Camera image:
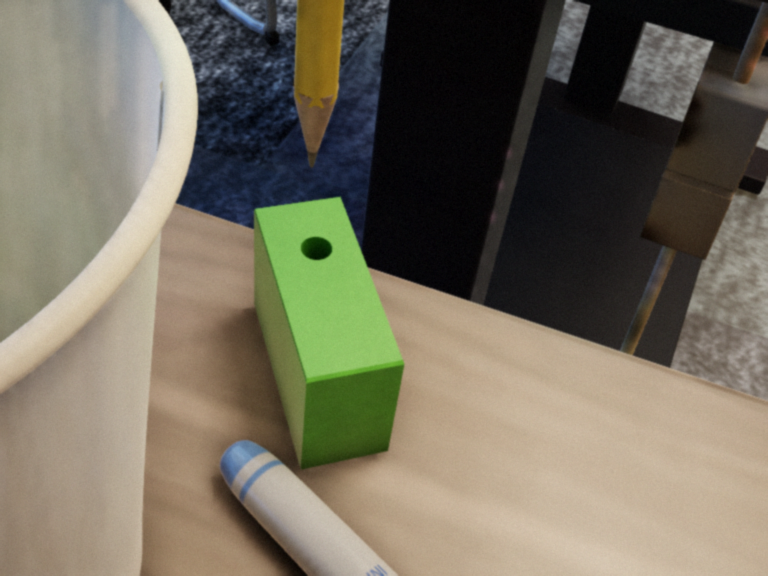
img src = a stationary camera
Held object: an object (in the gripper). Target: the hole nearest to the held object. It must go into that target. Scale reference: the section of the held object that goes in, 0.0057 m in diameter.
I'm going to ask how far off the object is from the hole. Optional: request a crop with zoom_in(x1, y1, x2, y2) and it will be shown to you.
zoom_in(140, 10, 550, 420)
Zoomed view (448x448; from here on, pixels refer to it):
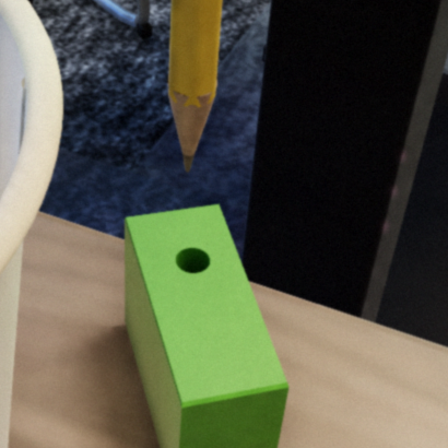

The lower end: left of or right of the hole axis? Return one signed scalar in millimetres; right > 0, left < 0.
-1.8

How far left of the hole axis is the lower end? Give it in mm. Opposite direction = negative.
1.8

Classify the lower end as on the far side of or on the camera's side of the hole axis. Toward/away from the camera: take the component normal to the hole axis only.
camera's side

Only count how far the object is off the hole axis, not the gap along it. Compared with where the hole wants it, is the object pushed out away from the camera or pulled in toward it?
Pulled in

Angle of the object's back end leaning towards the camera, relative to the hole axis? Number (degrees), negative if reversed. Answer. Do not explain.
-1
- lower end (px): (187,170)
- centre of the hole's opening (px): (192,260)
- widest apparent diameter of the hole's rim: 35 px
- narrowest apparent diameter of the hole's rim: 25 px
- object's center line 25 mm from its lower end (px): (194,38)
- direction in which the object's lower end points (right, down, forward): [-0.10, 0.66, 0.74]
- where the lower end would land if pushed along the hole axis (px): (181,280)
